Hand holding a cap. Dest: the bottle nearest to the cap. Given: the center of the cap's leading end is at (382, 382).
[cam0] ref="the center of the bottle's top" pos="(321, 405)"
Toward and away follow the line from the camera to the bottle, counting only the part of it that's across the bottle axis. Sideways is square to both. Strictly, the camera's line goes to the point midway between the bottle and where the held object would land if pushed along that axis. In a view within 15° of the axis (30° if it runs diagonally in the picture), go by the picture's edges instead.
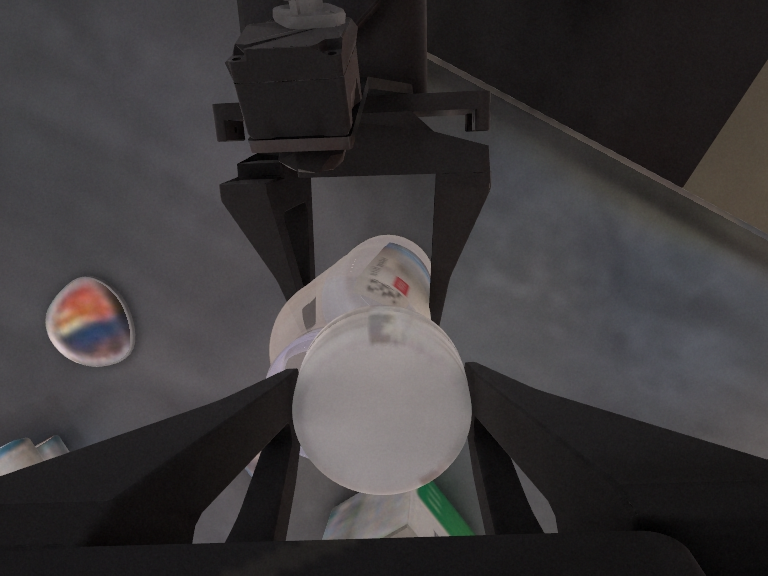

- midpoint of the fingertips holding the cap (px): (382, 388)
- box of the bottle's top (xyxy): [260, 345, 384, 462]
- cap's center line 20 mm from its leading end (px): (381, 417)
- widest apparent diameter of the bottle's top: 126 px
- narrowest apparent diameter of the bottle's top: 113 px
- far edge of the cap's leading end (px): (352, 451)
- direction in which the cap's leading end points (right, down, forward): [0.01, -0.20, 0.98]
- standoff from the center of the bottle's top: 6.2 mm
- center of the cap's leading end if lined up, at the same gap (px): (316, 415)
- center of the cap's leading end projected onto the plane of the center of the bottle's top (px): (385, 373)
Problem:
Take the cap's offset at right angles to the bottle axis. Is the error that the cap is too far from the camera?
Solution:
No
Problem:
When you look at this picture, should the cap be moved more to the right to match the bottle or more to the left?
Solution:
left
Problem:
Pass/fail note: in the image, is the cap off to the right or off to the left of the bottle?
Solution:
Off to the right
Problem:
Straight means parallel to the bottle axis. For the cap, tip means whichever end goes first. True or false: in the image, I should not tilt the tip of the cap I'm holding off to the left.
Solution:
True
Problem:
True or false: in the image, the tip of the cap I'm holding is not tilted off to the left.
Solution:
False
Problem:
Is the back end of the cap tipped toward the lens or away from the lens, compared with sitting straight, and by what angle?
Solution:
Toward the lens, 3°
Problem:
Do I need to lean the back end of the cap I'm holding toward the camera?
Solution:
No.
